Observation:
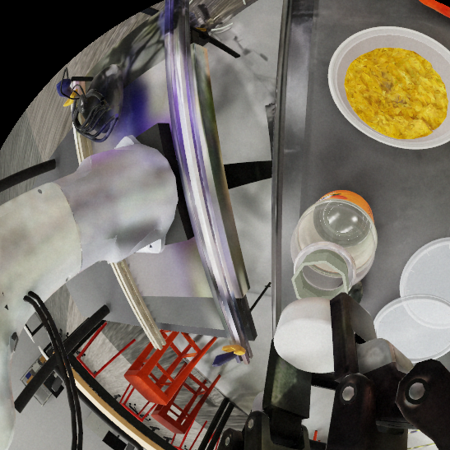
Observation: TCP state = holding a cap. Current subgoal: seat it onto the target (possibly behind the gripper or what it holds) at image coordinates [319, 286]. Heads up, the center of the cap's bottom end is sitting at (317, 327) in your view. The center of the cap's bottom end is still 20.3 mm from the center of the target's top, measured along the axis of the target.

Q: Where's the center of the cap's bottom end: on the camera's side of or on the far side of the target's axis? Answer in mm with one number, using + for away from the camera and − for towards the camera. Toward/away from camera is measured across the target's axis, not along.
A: 8.2

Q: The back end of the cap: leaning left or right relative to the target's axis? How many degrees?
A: Right, 4 degrees

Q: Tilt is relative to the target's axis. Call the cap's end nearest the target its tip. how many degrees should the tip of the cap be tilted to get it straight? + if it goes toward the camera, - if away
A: -3°

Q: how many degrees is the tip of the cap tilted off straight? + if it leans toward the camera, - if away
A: +3°
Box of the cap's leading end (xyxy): [280, 296, 355, 351]
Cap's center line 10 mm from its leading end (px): (314, 343)
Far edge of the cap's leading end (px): (309, 350)
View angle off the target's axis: 32 degrees
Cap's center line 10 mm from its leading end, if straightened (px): (313, 342)
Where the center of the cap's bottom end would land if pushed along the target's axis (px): (324, 302)
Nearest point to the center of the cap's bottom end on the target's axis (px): (311, 310)
